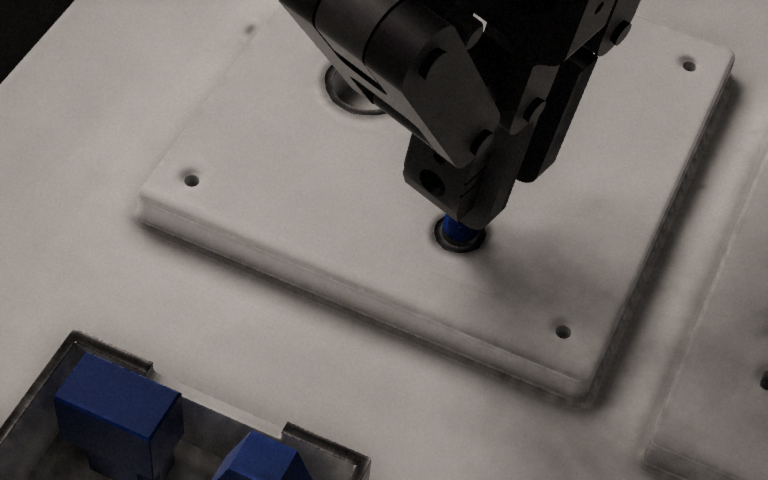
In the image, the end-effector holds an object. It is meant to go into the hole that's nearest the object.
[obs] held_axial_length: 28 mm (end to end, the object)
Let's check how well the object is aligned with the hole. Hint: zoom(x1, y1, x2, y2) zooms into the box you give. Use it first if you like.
zoom(420, 170, 520, 270)
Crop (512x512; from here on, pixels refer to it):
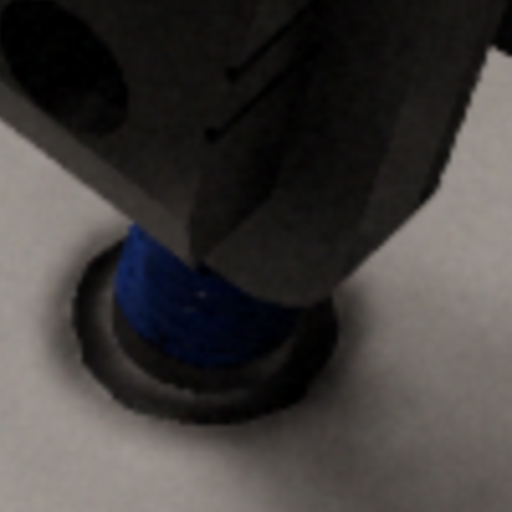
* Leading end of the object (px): [207, 296]
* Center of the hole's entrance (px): [203, 319]
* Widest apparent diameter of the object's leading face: 188 px
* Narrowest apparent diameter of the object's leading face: 150 px
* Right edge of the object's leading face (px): [299, 317]
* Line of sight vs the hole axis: 39°
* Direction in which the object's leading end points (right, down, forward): [-0.14, 0.56, 0.81]
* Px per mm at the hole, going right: 23.0
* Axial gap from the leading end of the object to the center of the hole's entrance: 1 mm
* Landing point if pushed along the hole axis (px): [204, 311]
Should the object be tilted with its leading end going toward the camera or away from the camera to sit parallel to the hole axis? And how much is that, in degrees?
Toward, 3°
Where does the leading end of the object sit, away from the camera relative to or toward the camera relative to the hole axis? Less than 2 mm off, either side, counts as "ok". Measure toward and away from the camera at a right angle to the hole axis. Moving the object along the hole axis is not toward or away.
ok
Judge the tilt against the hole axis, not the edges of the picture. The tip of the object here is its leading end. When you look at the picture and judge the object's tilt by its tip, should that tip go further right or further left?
The tip should go further right.
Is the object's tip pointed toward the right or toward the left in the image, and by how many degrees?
Toward the left, 5°
